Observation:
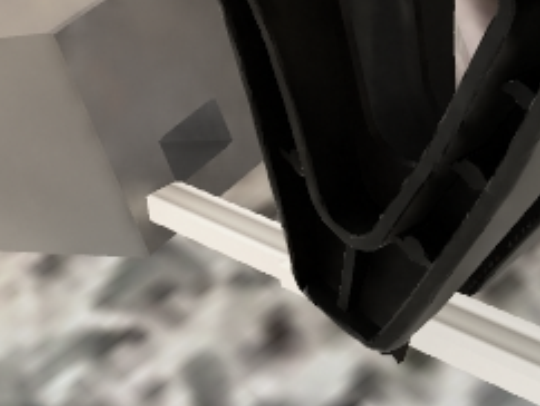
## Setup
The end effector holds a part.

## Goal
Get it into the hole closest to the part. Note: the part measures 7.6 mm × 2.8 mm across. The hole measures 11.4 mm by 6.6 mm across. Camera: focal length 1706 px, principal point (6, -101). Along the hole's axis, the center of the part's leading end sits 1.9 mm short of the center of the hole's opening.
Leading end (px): (162, 199)
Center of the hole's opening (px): (196, 140)
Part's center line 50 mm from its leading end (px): (495, 345)
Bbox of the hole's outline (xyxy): [158, 96, 233, 186]
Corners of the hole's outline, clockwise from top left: (158, 139), (214, 96), (233, 141), (178, 186)
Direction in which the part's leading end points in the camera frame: [-0.58, -0.15, 0.80]
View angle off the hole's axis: 44°
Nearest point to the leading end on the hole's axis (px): (207, 140)
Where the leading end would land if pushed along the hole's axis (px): (151, 199)
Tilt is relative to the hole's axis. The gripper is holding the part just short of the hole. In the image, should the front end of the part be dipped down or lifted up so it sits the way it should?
down
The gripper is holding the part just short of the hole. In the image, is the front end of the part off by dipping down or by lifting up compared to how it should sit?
up
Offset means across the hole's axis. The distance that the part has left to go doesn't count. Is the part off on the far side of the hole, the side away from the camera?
No
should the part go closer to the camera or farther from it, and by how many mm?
farther from the camera, 8.0 mm
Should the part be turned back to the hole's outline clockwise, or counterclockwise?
counterclockwise
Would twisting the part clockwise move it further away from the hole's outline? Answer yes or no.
Yes
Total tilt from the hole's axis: 16°
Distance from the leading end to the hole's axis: 10.7 mm
